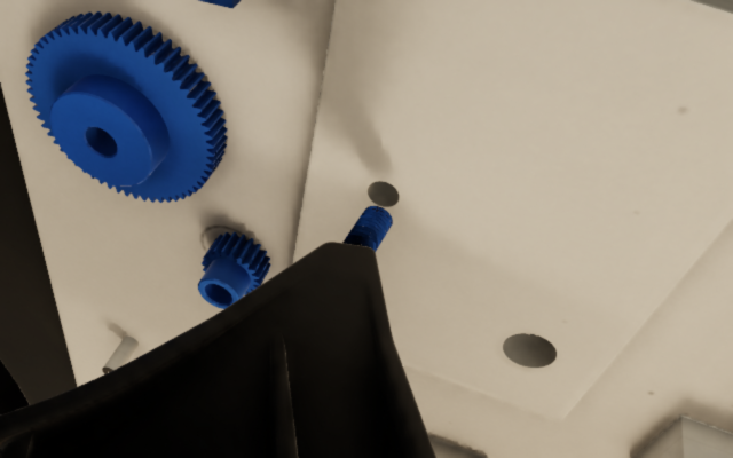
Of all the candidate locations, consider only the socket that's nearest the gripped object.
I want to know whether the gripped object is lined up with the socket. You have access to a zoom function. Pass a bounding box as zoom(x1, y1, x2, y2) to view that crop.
zoom(310, 140, 440, 270)
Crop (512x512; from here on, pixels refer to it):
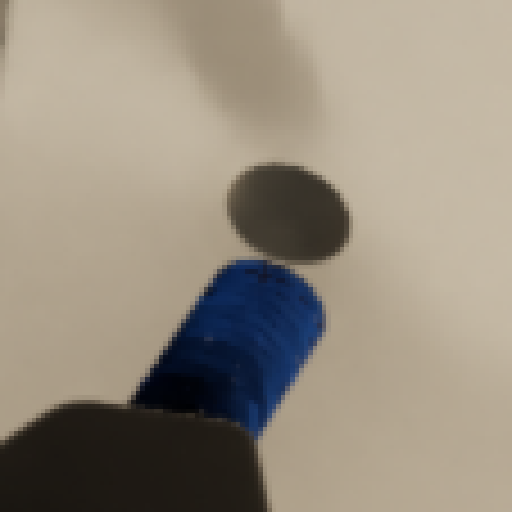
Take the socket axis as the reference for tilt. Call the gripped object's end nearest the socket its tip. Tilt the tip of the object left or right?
Left
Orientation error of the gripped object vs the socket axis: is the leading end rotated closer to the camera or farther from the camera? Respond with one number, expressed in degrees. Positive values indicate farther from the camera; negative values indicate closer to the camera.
0.8
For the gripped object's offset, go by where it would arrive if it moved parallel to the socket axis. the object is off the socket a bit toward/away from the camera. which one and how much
toward, 2.5 mm
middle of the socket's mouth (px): (287, 215)
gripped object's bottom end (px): (267, 306)
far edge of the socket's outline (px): (269, 257)
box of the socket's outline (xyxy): [228, 165, 348, 264]
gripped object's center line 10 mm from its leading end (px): (209, 396)
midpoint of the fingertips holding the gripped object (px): (112, 494)
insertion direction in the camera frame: [0.28, -0.66, 0.70]
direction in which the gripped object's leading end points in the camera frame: [0.39, -0.60, 0.70]
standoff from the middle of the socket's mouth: 11.8 mm
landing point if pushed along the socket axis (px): (313, 198)
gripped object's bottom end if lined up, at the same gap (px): (241, 322)
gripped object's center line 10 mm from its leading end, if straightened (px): (225, 405)
